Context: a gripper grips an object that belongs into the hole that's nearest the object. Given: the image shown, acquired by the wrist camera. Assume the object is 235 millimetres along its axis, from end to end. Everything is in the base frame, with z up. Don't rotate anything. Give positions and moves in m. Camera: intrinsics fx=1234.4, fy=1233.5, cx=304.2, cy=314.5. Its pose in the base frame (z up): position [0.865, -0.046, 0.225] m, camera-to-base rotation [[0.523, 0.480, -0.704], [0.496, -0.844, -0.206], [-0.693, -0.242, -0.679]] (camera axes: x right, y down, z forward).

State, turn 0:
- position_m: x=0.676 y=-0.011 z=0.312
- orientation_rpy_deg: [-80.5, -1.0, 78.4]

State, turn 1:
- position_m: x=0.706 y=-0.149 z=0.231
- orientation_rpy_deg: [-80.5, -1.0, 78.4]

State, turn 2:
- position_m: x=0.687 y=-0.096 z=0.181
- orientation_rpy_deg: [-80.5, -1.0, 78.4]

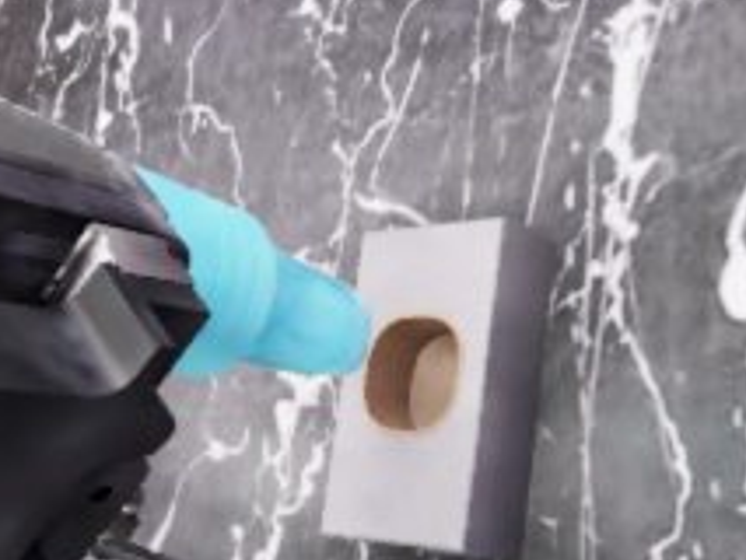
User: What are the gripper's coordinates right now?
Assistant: x=0.687 y=-0.096 z=0.181
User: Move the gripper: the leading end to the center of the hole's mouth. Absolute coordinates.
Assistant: x=0.684 y=-0.100 z=0.154
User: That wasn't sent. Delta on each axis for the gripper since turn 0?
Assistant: x=0.011 y=-0.085 z=-0.131
